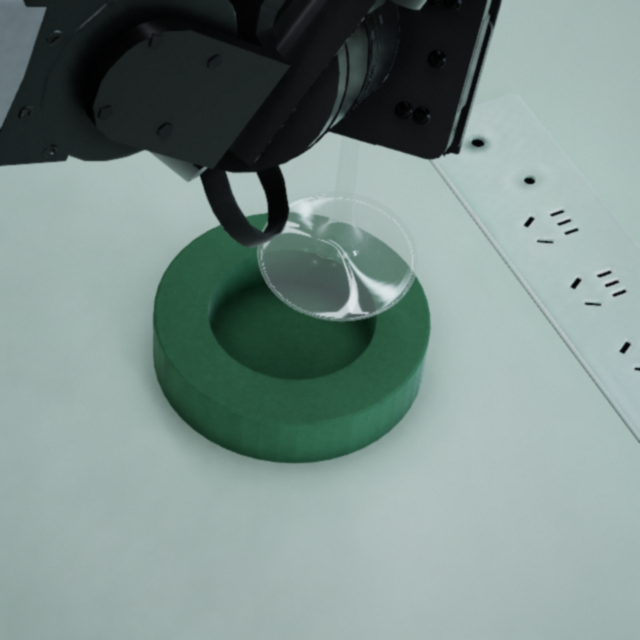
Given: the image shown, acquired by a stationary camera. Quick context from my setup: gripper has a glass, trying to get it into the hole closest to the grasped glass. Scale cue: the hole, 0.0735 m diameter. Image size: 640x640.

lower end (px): x=337, y=257
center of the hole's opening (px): x=292, y=313
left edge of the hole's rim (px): x=208, y=304
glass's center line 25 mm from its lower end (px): x=342, y=220
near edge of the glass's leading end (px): x=331, y=321
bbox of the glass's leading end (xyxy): [257, 195, 417, 322]
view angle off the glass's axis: 38°
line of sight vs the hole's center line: 40°
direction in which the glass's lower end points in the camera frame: [-0.07, 0.59, 0.80]
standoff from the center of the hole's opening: 37.0 mm
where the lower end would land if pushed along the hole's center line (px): x=331, y=313
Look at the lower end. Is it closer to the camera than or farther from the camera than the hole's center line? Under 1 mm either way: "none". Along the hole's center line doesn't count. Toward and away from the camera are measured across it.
farther
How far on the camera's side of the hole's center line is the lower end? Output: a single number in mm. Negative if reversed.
-2.0
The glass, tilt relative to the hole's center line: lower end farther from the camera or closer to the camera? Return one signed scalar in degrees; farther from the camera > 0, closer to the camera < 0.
4
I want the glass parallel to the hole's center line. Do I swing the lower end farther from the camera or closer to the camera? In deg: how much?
4° closer
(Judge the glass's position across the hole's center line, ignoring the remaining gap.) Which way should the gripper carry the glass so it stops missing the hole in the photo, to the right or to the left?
It should carry it to the left.
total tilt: 4°
